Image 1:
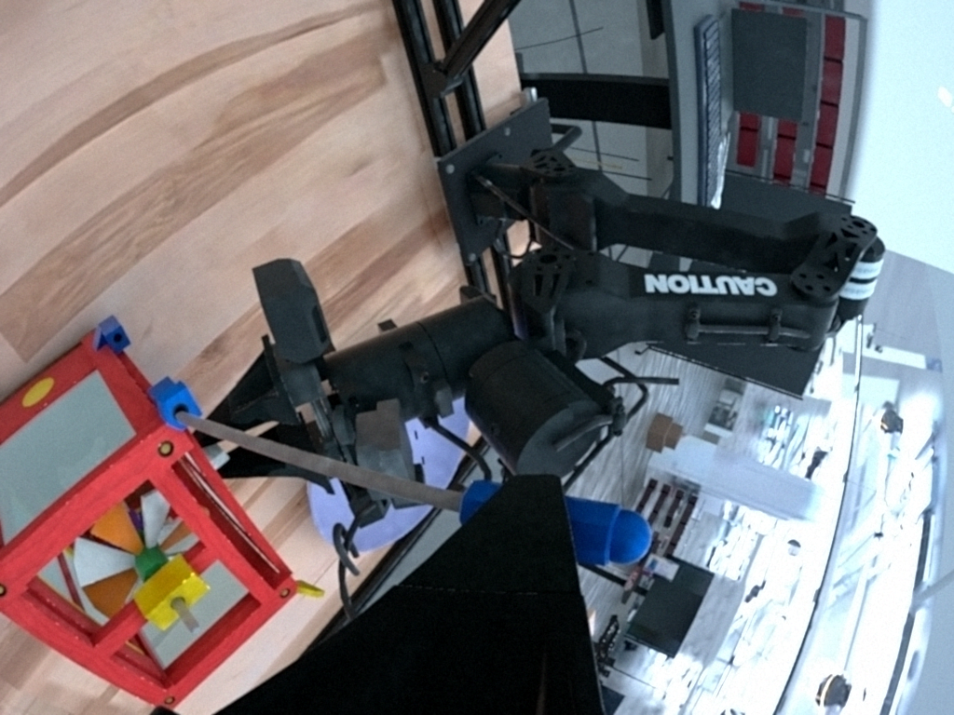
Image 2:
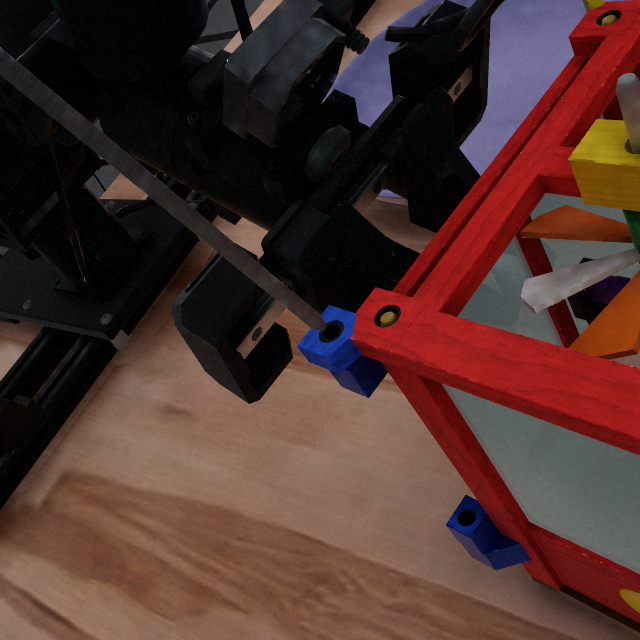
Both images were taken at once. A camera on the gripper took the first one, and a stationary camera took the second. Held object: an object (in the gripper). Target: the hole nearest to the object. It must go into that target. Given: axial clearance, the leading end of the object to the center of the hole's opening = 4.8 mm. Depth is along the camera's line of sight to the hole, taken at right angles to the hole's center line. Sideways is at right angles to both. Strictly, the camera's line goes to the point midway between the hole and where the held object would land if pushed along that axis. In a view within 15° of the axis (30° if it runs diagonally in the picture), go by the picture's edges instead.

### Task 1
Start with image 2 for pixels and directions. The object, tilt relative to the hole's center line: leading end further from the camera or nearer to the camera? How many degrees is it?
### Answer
nearer, 8°
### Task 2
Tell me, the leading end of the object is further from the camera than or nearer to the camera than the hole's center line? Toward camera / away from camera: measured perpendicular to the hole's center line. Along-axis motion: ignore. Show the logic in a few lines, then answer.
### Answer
Image 2: leading end at [324, 328], hole at [331, 331]
Image 1: leading end at [178, 415], hole at [180, 412]
Let g be the gap along the axis, d the offset away from image 2's camera, and s the offset to the right in image 2
s ≈ -1.1 mm
In image 2 it looks 1.8 mm out along the axis: 0.76 g + 0.65 d = 1.8
In image 1 it looks 1.8 mm across the axis (down is positive): -0.84 d + 0.55 s = 1.8
Solving: g = 4.8 mm, d = -2.9 mm
So: nearer
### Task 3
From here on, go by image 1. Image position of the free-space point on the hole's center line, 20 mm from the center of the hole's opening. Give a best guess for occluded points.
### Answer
[199, 432]
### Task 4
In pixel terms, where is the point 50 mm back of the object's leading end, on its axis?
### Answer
[246, 440]
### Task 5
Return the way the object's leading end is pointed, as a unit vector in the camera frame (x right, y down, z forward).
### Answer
[-0.88, -0.07, 0.47]
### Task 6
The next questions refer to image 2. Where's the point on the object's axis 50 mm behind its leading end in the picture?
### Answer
[188, 216]
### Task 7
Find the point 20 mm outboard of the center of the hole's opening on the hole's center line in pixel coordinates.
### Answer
[297, 285]
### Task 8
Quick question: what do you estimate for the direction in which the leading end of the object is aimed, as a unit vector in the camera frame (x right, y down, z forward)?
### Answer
[0.66, 0.55, 0.51]
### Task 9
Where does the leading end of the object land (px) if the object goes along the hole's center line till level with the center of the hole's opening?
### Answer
[332, 339]
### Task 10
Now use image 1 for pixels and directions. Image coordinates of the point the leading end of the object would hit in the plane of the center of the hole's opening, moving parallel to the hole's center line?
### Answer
[173, 411]
